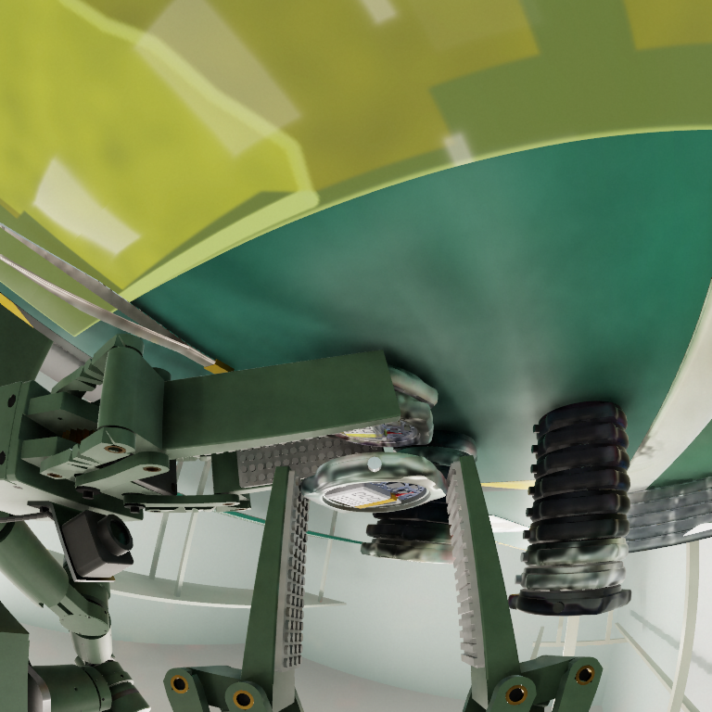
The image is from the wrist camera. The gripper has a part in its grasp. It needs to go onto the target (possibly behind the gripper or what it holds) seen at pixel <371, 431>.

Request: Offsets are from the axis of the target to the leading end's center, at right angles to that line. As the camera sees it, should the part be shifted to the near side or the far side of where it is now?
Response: the far side

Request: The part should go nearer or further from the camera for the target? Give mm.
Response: Further, 5 mm.

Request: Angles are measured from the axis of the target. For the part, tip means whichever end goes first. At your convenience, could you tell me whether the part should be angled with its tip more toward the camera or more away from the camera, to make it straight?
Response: Toward

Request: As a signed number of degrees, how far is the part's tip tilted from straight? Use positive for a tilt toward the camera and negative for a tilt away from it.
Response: -9°

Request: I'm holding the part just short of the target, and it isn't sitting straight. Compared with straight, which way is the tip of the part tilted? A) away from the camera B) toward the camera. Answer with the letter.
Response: A

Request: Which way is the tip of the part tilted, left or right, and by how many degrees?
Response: Left, 9 degrees

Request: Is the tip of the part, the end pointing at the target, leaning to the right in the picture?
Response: No

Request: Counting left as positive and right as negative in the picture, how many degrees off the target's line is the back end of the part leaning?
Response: -9°

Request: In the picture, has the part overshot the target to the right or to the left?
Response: It has overshot to the right.
